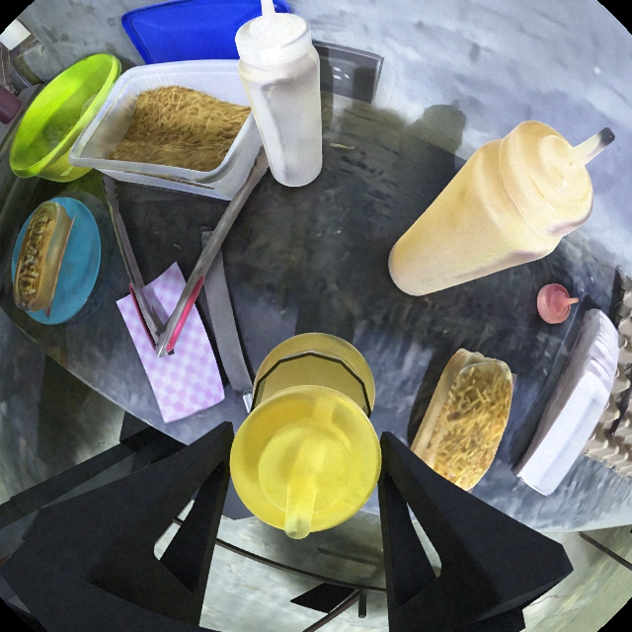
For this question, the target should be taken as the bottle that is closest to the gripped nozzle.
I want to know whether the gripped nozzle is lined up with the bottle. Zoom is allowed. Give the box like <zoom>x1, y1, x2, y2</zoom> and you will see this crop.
<zoom>160, 282, 510, 632</zoom>
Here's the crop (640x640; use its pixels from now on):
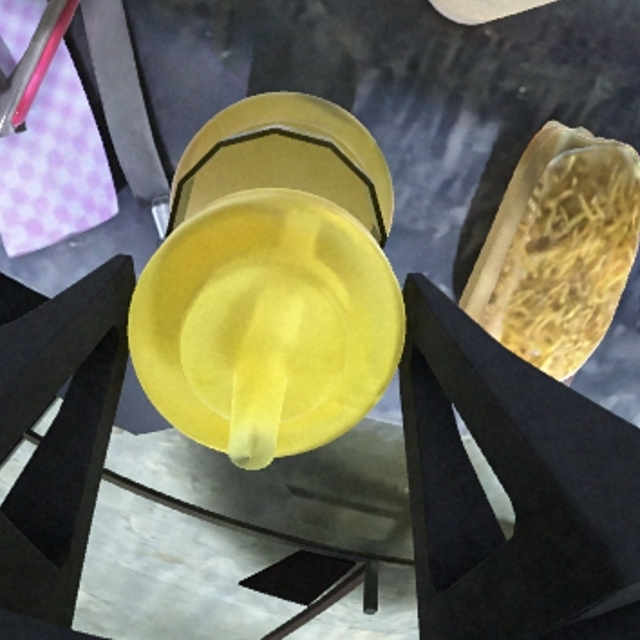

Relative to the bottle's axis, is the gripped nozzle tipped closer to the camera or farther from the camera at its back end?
closer

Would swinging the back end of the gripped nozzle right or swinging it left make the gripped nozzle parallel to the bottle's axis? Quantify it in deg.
left, 1°

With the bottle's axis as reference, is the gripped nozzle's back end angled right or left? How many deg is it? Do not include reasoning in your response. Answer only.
right, 1°

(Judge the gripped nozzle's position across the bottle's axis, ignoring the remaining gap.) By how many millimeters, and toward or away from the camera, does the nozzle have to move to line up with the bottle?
14.6 mm toward the camera.

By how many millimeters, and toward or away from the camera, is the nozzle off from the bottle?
14.6 mm away from the camera.

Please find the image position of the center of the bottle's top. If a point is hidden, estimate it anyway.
(275, 239)

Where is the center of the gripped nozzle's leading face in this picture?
(268, 314)

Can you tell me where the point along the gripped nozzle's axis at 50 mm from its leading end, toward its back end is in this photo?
(254, 440)

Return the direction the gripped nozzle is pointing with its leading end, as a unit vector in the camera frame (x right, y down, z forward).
[0.00, 0.13, 0.99]

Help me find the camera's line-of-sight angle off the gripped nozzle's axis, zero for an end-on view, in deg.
20°

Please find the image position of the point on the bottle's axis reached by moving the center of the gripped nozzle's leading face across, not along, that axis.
(273, 251)

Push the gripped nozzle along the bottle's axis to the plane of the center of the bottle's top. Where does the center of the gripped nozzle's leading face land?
(270, 298)
